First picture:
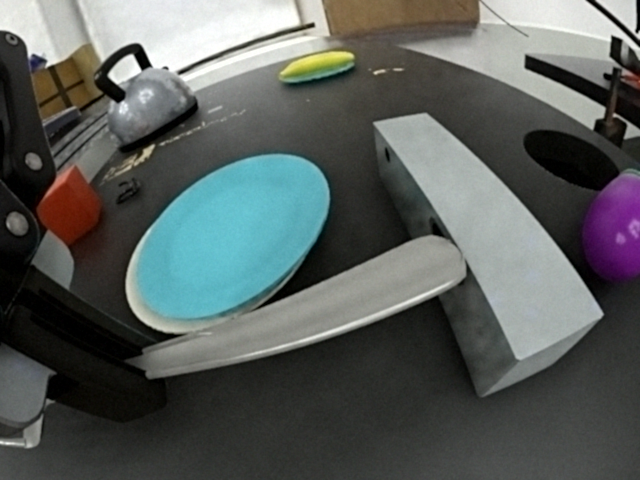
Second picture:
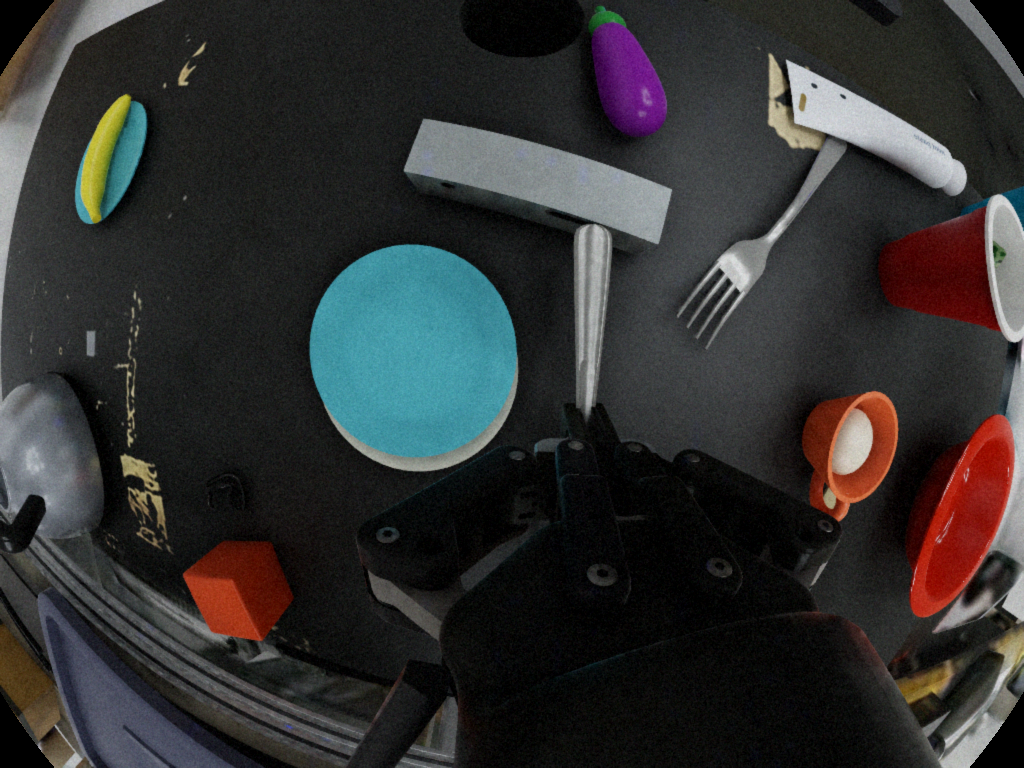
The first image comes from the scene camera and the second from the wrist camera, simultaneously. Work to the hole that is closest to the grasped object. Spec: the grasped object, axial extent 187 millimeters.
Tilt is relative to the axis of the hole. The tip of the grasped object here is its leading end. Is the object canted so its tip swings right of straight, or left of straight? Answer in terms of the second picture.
Left

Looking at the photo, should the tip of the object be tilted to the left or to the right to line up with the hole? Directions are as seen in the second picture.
To the right.

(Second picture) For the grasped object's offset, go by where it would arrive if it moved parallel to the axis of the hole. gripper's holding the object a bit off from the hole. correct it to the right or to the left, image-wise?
to the left

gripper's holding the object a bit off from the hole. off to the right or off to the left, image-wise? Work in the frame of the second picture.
to the right

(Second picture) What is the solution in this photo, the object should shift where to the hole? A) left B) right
A

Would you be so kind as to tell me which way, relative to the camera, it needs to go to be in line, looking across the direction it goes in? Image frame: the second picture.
Away from the camera

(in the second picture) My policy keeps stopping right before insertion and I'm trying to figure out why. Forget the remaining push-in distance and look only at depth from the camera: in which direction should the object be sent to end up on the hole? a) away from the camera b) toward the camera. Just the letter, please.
a
